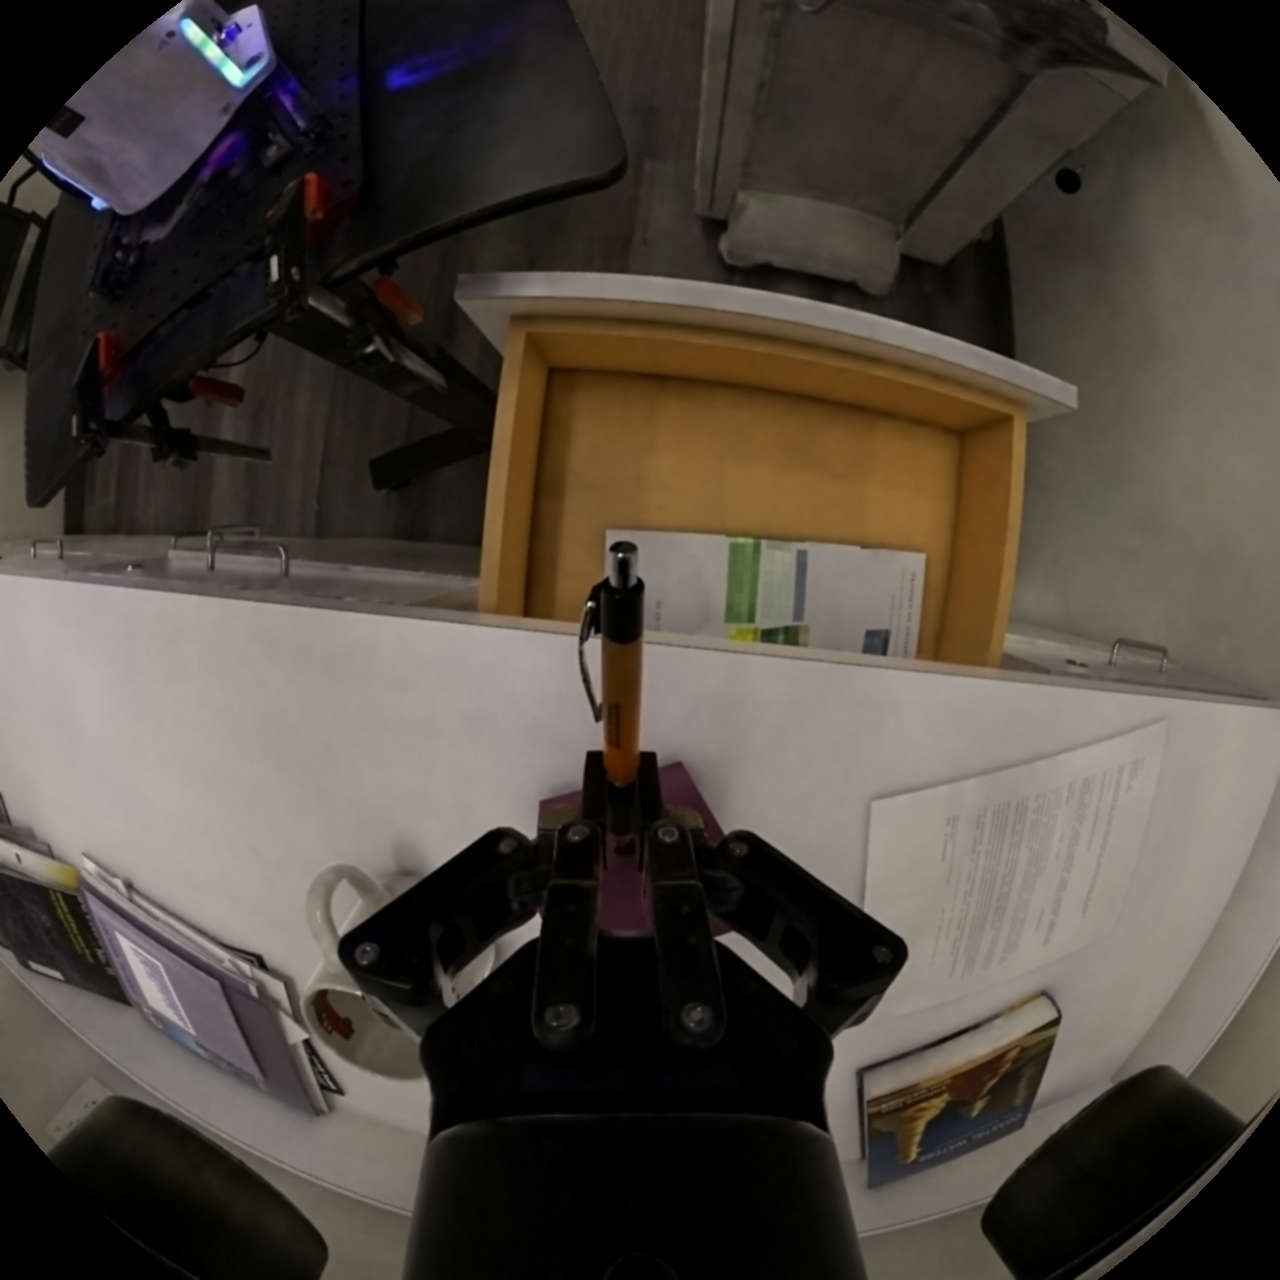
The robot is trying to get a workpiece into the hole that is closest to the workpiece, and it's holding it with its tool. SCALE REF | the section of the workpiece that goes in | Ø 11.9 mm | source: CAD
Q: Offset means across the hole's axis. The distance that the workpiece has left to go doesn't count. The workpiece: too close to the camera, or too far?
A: Too close
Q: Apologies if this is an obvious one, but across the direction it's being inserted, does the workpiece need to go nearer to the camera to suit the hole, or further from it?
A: further
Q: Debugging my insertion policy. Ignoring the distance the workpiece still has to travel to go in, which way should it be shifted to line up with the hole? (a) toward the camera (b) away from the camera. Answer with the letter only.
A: b
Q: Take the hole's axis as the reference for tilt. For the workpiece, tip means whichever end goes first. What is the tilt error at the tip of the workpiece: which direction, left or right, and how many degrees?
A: Left, 8.2°
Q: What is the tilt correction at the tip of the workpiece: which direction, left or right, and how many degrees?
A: Right, 8.2°
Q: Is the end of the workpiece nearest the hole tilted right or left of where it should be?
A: left
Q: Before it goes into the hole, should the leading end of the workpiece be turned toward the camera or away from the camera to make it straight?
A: toward
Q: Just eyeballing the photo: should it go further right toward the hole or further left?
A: It should go further right.
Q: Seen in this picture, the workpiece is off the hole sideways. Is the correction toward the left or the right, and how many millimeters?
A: Toward the right, 3 mm
